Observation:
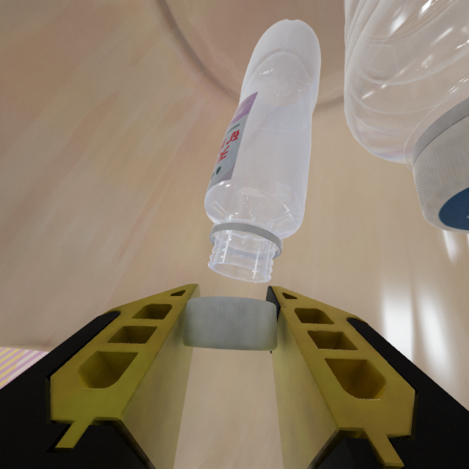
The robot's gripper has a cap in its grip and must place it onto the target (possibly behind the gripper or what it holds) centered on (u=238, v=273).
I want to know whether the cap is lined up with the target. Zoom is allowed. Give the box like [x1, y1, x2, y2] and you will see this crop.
[170, 210, 340, 380]
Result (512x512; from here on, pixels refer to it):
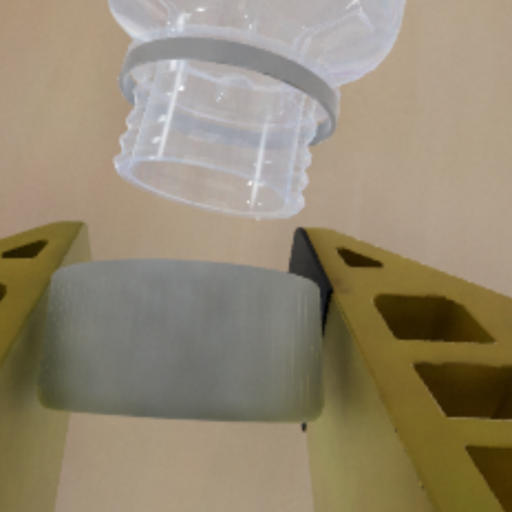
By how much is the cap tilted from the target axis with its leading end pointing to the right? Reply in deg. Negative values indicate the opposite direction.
-10
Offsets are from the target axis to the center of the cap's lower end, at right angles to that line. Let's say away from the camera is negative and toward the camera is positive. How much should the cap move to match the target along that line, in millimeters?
-3.6 mm
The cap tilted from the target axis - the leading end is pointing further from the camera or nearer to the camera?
Further
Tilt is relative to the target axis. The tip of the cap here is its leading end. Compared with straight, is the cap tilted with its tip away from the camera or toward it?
It's tilted with its tip away from the camera.
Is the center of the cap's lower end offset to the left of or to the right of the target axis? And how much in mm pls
0.1 mm right
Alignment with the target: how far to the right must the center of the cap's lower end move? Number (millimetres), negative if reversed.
-0.1
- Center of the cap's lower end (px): (185, 285)
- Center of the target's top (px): (206, 191)
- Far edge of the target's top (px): (201, 210)
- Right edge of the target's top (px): (302, 214)
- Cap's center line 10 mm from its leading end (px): (181, 370)
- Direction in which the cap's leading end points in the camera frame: [0.04, -0.87, 0.48]
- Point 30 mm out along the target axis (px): (154, 421)
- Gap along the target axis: 13.7 mm
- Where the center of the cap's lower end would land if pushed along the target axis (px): (207, 186)
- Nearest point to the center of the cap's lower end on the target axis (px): (184, 287)
